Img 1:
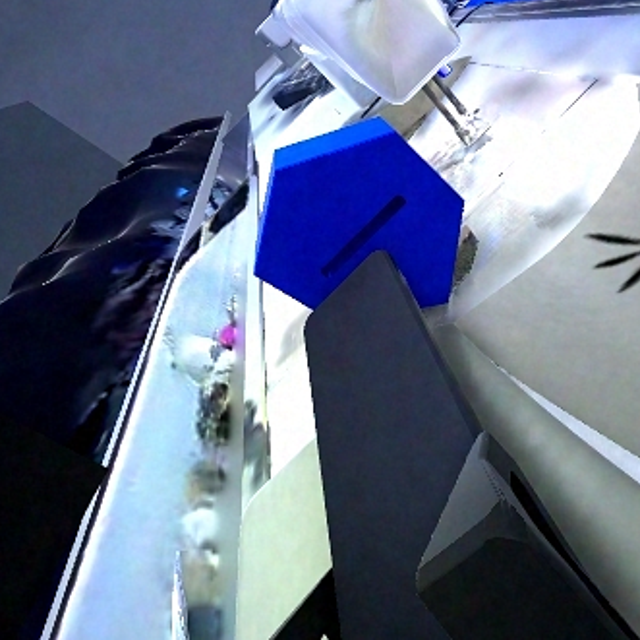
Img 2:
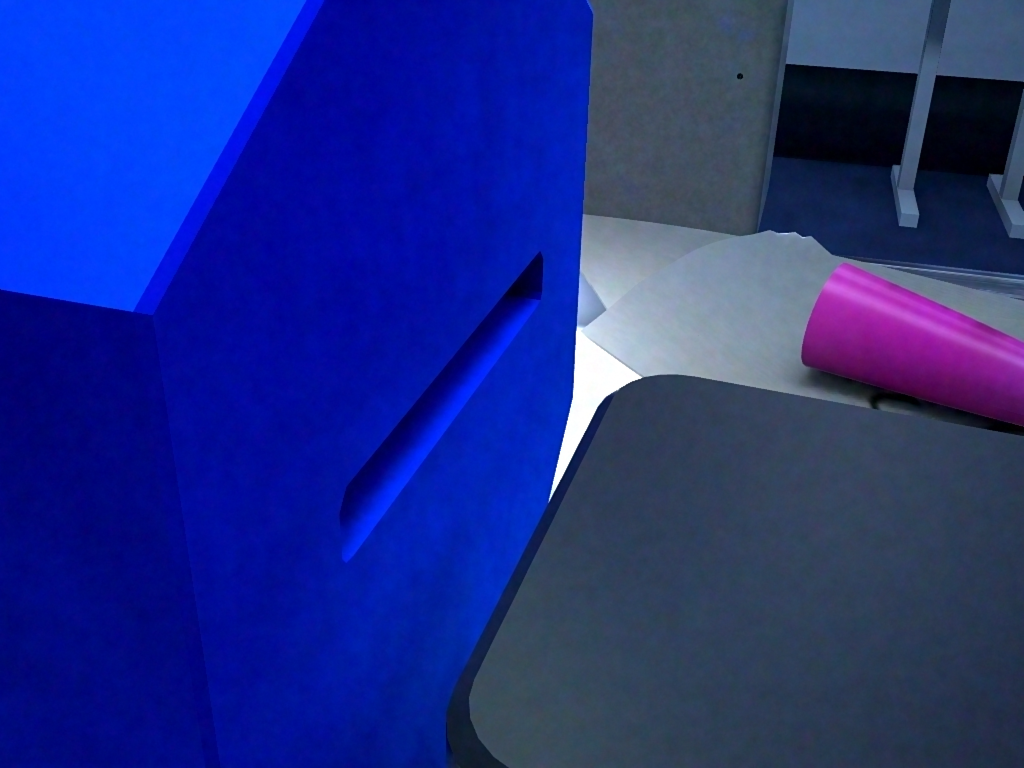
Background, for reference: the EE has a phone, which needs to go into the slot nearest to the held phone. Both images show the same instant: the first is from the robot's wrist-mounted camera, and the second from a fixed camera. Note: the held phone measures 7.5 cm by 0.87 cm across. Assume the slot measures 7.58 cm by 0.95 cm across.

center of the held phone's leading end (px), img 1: (344, 285)
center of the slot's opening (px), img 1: (362, 237)
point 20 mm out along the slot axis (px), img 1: (370, 254)
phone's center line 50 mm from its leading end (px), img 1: (363, 350)
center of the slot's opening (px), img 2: (463, 375)
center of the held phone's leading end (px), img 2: (537, 539)
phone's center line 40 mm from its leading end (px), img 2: (911, 624)
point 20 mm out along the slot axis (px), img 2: (607, 400)
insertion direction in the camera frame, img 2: [-0.95, -0.16, 0.26]
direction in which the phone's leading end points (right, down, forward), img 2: [-0.95, -0.18, 0.25]
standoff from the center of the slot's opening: 18.7 mm
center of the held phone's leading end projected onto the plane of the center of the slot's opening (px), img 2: (383, 507)
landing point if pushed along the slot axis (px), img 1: (339, 267)
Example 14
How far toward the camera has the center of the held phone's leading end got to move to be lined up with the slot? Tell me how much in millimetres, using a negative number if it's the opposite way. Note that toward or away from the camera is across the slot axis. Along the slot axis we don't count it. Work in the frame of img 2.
-20.4
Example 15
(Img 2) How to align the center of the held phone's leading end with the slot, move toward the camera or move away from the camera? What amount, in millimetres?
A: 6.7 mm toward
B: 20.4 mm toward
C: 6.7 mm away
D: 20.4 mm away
D
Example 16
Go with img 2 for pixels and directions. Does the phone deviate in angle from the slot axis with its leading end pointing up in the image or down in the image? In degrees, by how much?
up, 1 degree
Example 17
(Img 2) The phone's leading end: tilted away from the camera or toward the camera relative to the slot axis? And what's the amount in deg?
0 degrees
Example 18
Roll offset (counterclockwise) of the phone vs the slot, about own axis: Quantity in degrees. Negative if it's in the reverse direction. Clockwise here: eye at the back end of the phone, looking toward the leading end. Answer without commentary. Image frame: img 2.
1
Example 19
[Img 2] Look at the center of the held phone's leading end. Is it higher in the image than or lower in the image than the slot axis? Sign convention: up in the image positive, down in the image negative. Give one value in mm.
-18.0
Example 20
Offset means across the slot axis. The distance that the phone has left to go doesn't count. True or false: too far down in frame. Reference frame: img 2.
True
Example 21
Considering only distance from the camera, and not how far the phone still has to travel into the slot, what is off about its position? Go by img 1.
It is too far from the camera
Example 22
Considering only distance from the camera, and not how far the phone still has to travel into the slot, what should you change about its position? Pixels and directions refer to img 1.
Move it closer to the camera
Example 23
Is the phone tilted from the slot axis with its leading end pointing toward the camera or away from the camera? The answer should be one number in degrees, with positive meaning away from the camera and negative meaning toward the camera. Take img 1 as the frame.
-1
